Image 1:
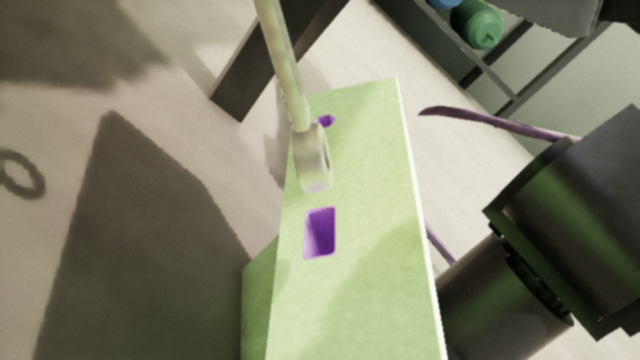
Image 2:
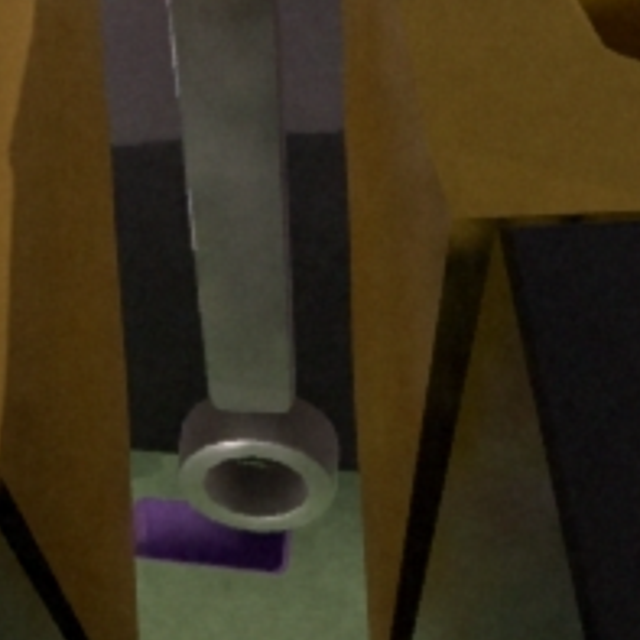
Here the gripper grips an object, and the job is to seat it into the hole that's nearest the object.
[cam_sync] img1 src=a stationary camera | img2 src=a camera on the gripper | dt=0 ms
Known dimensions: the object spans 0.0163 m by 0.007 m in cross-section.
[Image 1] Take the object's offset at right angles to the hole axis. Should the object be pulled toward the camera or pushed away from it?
pulled
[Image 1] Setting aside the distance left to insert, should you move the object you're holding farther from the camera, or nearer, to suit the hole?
Nearer
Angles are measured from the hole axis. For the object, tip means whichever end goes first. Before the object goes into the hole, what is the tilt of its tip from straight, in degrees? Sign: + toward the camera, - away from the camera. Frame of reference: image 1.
-2°
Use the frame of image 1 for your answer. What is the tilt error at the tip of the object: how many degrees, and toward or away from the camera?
2° away from the camera
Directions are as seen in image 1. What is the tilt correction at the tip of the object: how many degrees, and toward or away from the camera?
2° toward the camera
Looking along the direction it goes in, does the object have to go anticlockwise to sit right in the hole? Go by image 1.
No
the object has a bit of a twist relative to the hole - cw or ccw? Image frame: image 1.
ccw
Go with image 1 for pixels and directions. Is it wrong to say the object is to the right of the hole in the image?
No
